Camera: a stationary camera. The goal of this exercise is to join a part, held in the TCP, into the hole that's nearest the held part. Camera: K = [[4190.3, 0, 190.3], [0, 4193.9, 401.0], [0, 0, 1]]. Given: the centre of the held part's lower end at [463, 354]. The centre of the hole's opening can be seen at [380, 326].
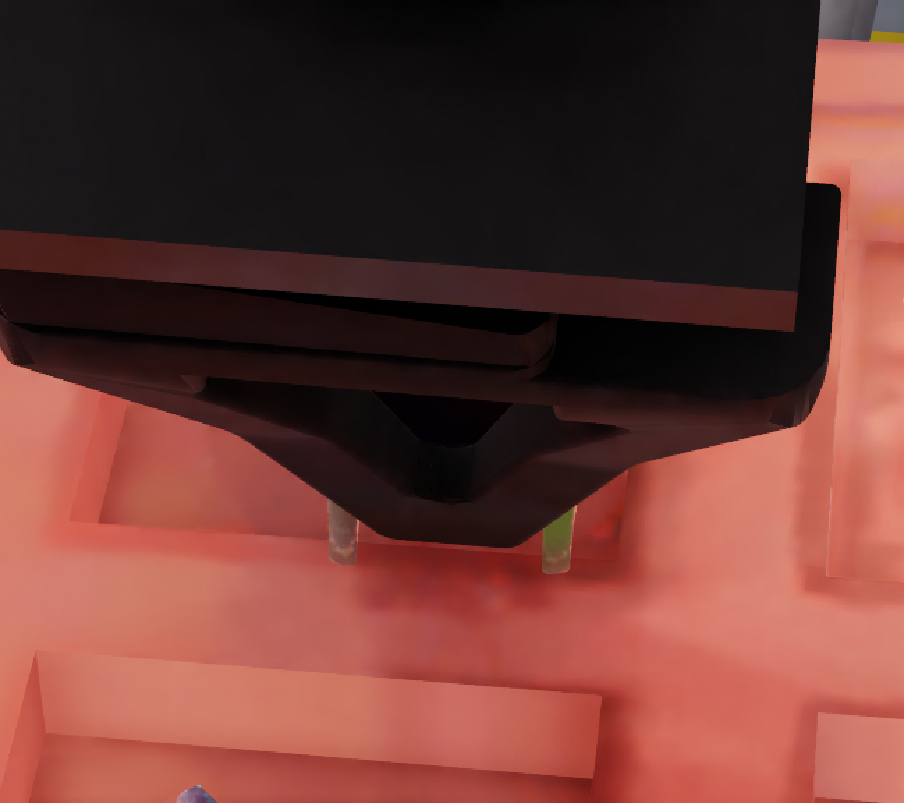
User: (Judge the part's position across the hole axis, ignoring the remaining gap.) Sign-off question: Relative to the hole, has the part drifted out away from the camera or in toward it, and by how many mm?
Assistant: In toward the camera, 19 mm

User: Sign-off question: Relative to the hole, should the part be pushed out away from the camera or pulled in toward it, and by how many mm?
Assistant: Out away from the camera, 19 mm

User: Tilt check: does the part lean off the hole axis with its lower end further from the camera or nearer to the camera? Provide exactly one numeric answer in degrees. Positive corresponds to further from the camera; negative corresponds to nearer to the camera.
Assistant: 20

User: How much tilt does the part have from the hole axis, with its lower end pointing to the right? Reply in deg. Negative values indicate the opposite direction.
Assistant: 1

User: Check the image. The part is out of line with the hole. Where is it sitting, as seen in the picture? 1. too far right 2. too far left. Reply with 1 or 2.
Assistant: 1
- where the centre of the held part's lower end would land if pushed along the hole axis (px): [464, 440]
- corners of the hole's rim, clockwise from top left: [171, 120], [670, 146], [618, 563], [61, 525]
